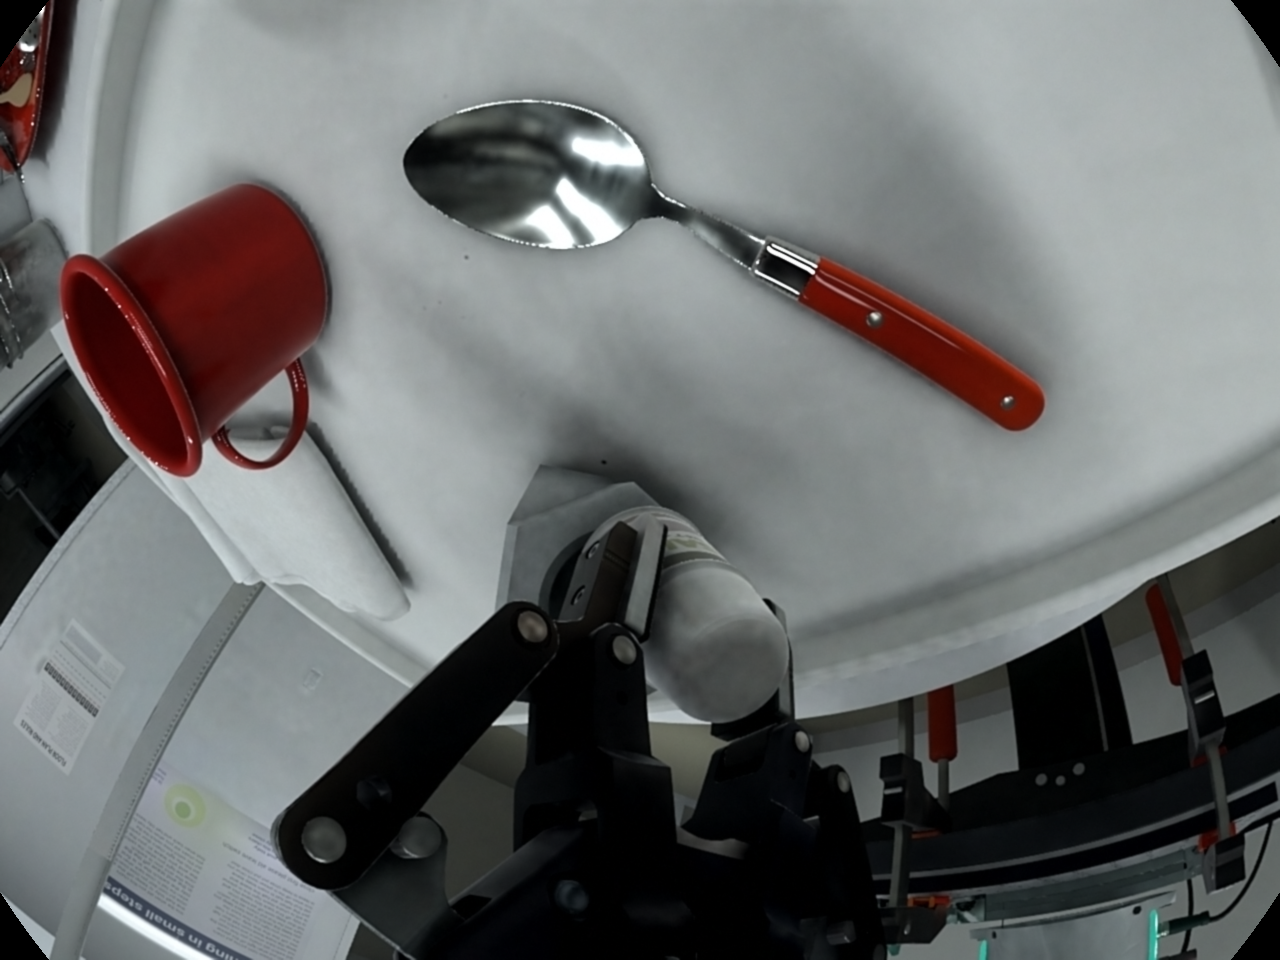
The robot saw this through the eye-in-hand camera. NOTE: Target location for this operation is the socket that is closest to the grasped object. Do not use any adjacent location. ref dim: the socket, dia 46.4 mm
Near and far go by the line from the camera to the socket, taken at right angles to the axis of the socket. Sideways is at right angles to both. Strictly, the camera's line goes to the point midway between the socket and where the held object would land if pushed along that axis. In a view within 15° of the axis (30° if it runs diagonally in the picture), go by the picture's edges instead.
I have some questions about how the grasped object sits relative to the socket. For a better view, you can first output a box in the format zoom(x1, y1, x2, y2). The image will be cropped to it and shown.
zoom(470, 290, 910, 730)
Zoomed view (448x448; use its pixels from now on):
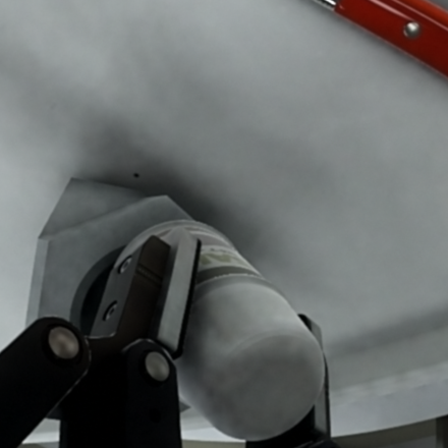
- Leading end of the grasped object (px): (177, 288)
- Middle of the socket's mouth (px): (148, 320)
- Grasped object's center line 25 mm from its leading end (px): (202, 315)
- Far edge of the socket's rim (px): (205, 342)
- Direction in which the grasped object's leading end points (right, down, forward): [-0.27, -0.14, 0.95]
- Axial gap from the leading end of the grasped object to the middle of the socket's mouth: 5.4 mm
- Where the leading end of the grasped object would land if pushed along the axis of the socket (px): (171, 286)
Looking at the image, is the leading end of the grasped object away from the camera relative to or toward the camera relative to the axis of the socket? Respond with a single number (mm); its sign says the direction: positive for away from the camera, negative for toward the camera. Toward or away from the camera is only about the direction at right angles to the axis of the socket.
3.2
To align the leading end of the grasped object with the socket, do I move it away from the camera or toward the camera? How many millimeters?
Toward, 3.2 mm
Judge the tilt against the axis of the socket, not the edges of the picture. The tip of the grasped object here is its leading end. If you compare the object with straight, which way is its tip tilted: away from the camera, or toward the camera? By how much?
Away from the camera, 2 degrees
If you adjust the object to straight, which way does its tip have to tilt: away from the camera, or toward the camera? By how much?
Toward the camera, 2 degrees
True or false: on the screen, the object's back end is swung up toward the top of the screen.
False
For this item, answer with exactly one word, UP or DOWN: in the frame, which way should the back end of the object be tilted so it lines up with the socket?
UP
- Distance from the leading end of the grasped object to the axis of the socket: 14.1 mm
